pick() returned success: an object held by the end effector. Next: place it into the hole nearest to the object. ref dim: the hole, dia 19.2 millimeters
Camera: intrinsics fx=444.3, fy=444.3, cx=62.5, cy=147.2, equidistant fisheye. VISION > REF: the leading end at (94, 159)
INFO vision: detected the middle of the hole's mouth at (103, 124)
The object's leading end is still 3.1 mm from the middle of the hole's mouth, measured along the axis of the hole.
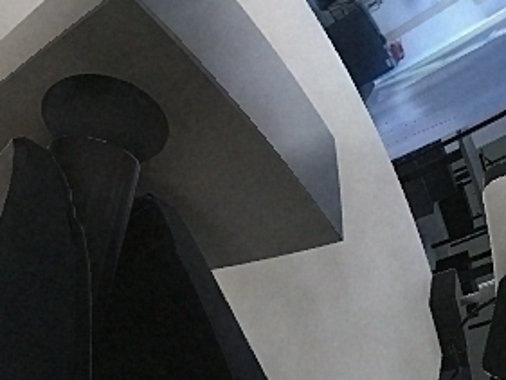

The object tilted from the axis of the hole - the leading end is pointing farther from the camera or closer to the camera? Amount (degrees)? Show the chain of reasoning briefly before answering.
Leading end at (94, 159)
10 mm back along its center line: (77, 221)
If it were straight, that would be at (75, 215)
The difference has a component of 6.4 px farther from the camera
At about 3.31 px/mm, that's 6.4 / 3.31 = 1.9 mm
Its back end leans asin(1.9 / 10) = 11° that way, so its leading end points closer to the camera
Answer: 11° closer

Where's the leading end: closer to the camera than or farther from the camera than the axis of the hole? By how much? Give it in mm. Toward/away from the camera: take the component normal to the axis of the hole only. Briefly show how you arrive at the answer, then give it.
Leading end at (94, 159), hole at (103, 124)
Gap along the axis ≈ 3.1 mm
Pushed straight in, it lands at (98, 144)
Its miss has a component of 20.6 px farther from the camera
Scale that way ≈ 4.18 px/mm
Offset = 20.6 / 4.18 = 4.9 mm
Answer: 4.9 mm farther

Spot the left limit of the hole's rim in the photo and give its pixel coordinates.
(41, 104)

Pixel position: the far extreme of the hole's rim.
(92, 160)

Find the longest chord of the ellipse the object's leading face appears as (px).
96

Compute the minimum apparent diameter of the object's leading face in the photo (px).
40

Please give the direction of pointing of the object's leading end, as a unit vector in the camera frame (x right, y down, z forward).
[0.27, -0.87, 0.42]

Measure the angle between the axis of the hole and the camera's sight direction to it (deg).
50

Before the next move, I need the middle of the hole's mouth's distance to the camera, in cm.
6.5 cm

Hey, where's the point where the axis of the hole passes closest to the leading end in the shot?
(98, 139)
